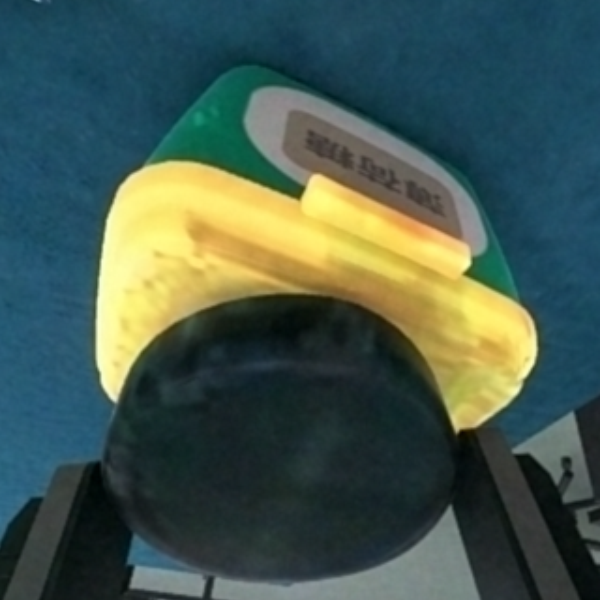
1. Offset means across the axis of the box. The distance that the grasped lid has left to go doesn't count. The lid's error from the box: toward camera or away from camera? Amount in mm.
Toward camera, 3 mm.

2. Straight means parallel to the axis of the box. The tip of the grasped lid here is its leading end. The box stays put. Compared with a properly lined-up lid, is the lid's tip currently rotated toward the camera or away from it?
The tip is rotated 15° away from the camera.

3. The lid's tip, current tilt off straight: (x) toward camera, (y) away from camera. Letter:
y

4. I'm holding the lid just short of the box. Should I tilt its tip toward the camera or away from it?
Toward the camera.

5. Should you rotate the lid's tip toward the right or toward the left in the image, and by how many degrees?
Toward the right, 7°

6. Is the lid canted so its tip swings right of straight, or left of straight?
Left

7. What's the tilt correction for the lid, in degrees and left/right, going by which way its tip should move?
7° right

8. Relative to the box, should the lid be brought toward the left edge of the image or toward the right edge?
It should be brought toward the right edge.
